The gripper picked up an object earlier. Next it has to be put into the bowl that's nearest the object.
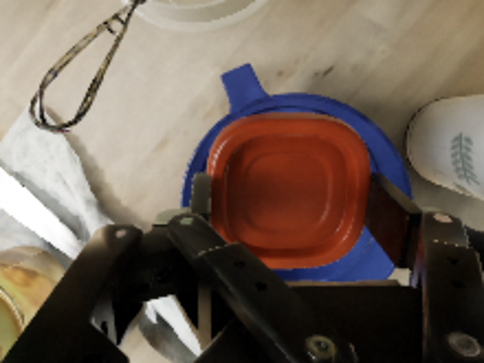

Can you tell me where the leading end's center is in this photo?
[285, 190]
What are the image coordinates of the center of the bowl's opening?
[293, 208]
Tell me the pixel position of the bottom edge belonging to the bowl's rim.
[292, 316]
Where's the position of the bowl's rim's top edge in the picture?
[294, 97]
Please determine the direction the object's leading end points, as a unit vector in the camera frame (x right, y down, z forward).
[-0.02, -0.26, 0.97]
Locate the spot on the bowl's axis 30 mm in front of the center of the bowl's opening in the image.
[302, 227]
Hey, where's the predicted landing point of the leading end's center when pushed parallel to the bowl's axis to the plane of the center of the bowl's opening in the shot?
[283, 185]
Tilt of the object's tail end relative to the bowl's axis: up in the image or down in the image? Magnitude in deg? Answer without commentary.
Down, 12°
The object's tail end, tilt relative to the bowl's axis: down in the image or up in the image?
Down
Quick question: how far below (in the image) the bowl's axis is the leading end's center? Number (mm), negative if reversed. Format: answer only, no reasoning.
-11
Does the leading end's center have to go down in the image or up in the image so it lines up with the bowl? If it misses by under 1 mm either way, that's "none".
Down
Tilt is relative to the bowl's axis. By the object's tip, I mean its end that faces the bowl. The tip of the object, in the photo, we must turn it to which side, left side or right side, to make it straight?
right
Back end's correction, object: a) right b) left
b
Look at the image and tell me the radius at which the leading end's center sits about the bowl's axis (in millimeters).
12 mm
